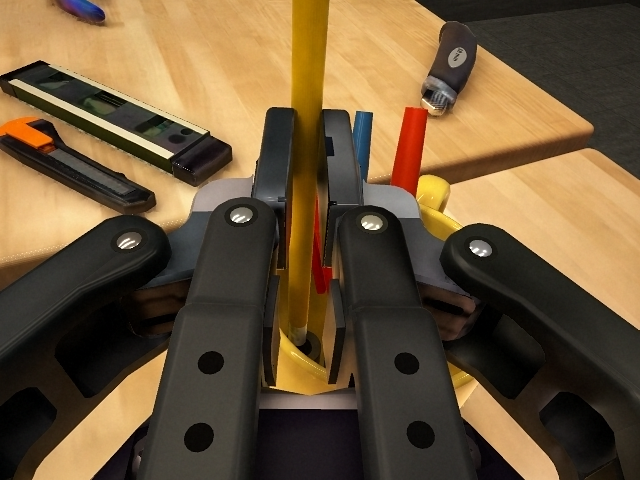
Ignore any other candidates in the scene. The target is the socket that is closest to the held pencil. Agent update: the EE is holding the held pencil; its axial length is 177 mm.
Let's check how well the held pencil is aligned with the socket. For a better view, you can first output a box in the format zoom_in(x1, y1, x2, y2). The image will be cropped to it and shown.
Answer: zoom_in(250, 310, 350, 410)
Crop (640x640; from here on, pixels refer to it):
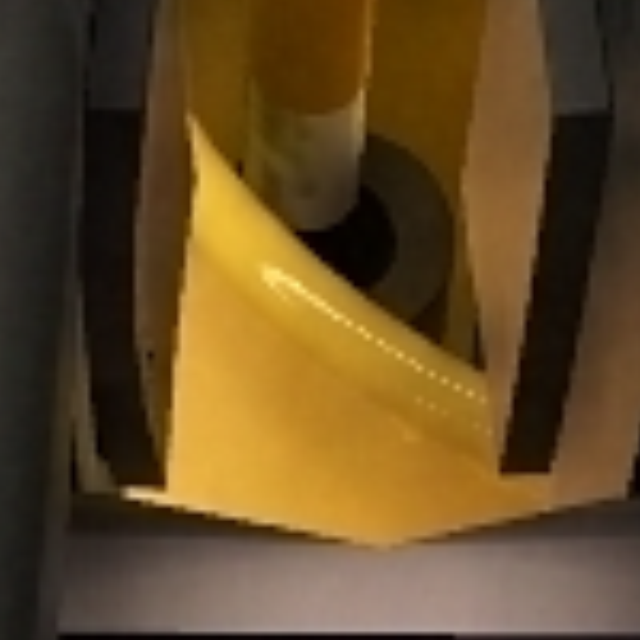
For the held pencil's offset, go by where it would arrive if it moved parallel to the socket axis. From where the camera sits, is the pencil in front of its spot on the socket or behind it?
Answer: behind
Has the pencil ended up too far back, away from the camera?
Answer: Yes
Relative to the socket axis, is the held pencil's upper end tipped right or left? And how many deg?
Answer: left, 1 deg
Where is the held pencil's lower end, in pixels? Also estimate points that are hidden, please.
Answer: (300, 181)
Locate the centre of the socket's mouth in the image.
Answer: (331, 232)
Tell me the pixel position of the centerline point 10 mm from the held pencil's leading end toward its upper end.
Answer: (303, 99)
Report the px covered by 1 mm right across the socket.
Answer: 15.3
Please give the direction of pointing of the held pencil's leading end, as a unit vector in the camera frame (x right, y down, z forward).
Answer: [-0.06, 0.68, 0.73]
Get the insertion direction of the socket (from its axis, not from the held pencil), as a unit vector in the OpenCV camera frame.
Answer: [-0.07, 0.69, 0.72]
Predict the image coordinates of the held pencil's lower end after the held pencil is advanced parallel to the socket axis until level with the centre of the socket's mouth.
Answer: (299, 189)
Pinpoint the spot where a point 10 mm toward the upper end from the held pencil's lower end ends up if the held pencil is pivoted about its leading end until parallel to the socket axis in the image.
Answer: (305, 97)
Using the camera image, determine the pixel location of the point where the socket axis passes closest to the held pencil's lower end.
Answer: (332, 224)
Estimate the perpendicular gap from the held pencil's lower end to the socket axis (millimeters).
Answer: 3.8 mm
